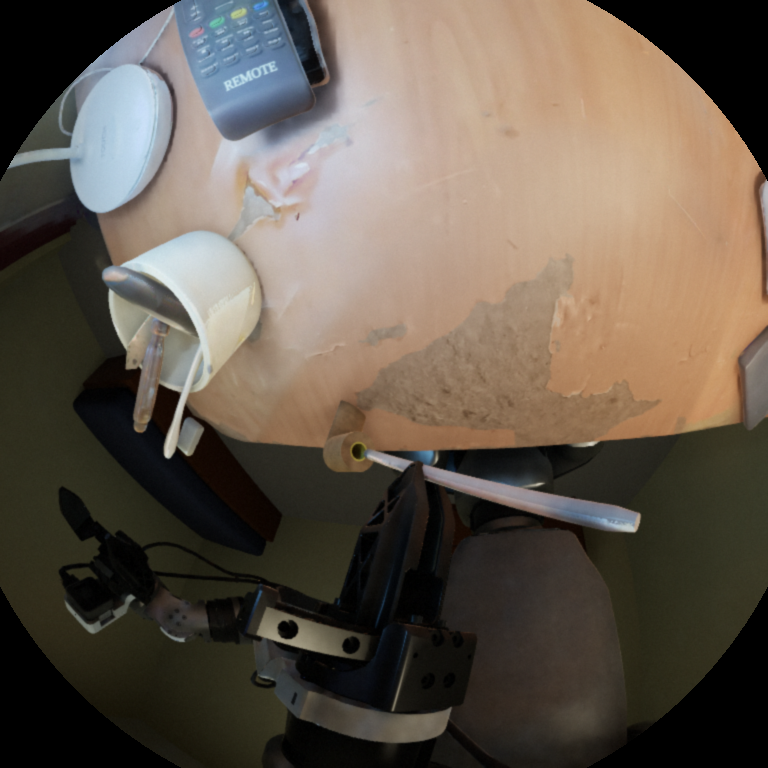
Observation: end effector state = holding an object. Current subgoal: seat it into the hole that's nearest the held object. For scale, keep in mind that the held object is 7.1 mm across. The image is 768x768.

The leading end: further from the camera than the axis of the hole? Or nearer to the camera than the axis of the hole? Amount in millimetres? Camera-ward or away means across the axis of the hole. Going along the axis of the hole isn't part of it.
Further, 5.9 mm
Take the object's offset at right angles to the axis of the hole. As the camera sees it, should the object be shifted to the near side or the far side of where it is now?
the near side
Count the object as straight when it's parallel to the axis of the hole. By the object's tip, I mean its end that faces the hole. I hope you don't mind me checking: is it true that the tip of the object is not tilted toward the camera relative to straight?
Yes
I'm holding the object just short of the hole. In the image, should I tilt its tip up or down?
Down
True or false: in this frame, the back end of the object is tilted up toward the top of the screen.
False
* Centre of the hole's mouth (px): [358, 451]
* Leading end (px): [368, 453]
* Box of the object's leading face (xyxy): [363, 448, 373, 458]
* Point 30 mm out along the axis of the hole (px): [383, 448]
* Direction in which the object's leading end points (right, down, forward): [-0.42, 0.09, 0.90]
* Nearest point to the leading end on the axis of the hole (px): [360, 451]
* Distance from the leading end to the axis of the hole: 6.3 mm
